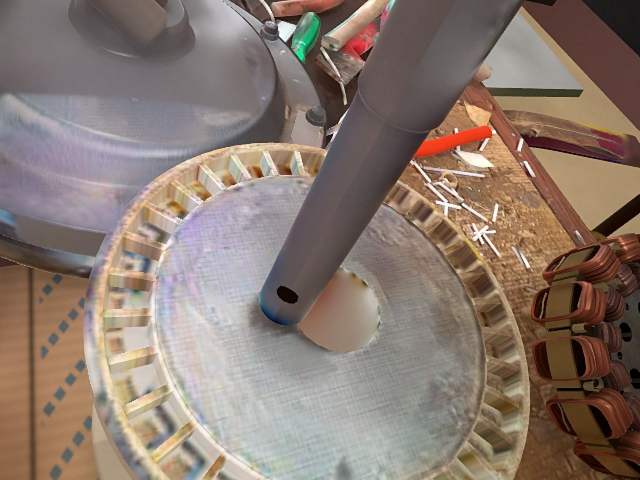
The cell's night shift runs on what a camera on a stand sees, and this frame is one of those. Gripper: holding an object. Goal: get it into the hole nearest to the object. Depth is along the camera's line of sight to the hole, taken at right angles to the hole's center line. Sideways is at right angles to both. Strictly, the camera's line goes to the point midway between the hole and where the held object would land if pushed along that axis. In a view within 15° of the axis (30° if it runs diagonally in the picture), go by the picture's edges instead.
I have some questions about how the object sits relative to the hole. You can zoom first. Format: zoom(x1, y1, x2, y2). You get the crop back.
zoom(80, 80, 460, 460)
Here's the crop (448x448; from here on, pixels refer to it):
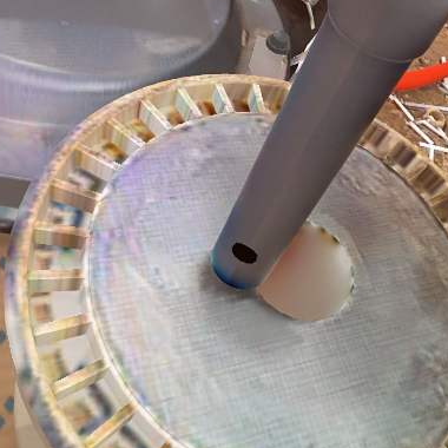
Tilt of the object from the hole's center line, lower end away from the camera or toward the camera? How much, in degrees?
0°
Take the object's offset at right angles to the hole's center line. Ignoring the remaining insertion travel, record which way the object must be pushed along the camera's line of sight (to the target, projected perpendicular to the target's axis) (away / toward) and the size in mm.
Away, 9.2 mm
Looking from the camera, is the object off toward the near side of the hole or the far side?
Near side
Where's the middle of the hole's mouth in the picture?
(301, 266)
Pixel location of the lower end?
(240, 262)
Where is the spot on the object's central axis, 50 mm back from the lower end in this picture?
(325, 114)
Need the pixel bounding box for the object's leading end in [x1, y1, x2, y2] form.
[210, 236, 269, 290]
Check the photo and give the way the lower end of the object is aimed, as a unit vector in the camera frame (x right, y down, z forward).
[-0.33, 0.58, 0.75]
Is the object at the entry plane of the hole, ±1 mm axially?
Yes
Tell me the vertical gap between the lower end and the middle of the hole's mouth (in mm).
0.2 mm
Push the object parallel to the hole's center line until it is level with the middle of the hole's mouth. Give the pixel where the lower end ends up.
(240, 262)
